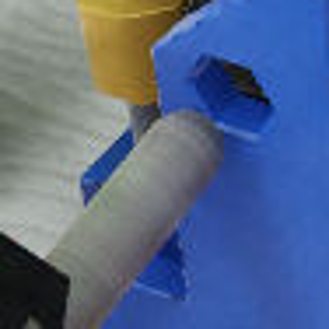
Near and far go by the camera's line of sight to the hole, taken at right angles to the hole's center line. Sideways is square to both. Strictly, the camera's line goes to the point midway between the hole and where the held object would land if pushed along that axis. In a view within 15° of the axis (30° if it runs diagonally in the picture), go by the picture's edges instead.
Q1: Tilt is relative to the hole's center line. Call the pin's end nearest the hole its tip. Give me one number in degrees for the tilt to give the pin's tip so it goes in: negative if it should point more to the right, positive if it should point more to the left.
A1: -4°

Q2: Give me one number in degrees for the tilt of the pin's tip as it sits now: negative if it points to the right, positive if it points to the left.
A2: +4°

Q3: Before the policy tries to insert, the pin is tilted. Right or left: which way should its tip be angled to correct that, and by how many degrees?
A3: Right, 4 degrees

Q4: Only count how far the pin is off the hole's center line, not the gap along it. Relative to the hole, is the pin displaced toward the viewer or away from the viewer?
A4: Away from the viewer

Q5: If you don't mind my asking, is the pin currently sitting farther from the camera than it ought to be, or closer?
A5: farther

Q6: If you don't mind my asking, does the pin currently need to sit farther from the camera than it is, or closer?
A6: closer
